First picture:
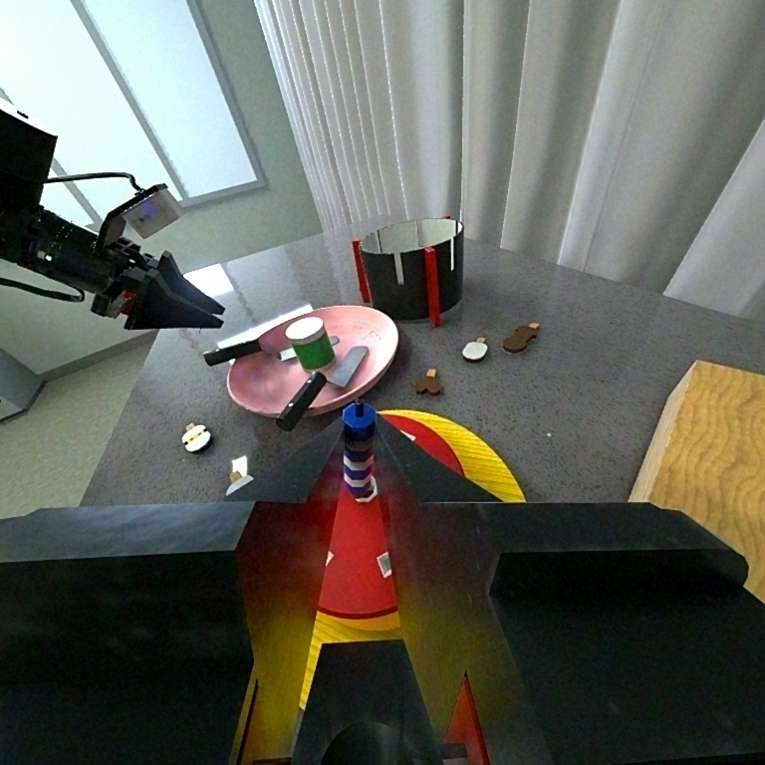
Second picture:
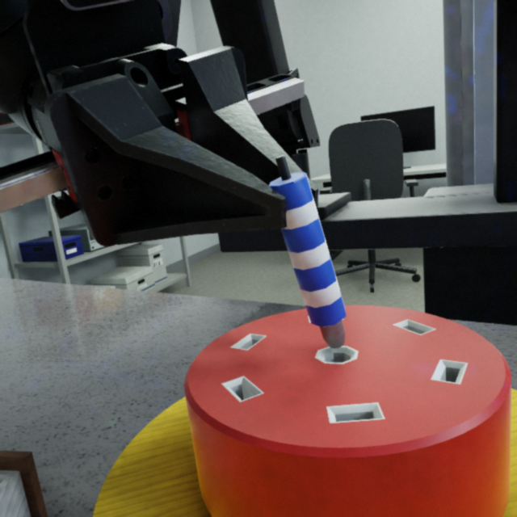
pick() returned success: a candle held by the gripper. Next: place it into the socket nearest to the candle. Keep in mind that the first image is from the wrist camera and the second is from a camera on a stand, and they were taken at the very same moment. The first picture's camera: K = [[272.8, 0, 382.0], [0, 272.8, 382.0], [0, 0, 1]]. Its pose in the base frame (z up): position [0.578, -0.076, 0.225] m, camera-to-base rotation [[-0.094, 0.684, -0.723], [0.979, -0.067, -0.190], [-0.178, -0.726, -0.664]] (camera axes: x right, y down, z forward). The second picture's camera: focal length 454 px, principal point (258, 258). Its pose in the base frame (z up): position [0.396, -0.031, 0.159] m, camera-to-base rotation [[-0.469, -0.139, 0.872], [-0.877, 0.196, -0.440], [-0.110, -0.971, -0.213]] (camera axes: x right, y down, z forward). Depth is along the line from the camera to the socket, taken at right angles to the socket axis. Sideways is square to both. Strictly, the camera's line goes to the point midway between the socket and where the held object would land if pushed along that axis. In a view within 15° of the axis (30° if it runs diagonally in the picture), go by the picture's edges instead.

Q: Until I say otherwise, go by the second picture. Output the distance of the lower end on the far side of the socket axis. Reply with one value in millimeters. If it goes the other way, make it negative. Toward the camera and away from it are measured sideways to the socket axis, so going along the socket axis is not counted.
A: 4.9
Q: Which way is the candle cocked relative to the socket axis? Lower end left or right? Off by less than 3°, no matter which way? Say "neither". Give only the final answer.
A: Right
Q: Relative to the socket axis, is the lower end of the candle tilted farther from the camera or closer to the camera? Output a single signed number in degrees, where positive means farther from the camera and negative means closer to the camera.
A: 10
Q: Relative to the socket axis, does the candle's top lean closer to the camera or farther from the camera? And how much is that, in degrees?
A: 10° closer
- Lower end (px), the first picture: (357, 493)
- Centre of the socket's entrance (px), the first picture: (365, 488)
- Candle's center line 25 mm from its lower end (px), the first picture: (358, 467)
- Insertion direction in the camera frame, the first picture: [0.18, 0.73, 0.66]
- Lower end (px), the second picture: (336, 344)
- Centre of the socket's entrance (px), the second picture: (336, 354)
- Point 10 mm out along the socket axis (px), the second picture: (334, 326)
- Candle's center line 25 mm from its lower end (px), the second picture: (318, 281)
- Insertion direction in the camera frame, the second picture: [0.11, 0.97, 0.21]
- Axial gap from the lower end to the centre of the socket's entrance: 1.7 mm
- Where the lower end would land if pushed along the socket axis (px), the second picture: (337, 348)
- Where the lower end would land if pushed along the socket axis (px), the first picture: (358, 495)
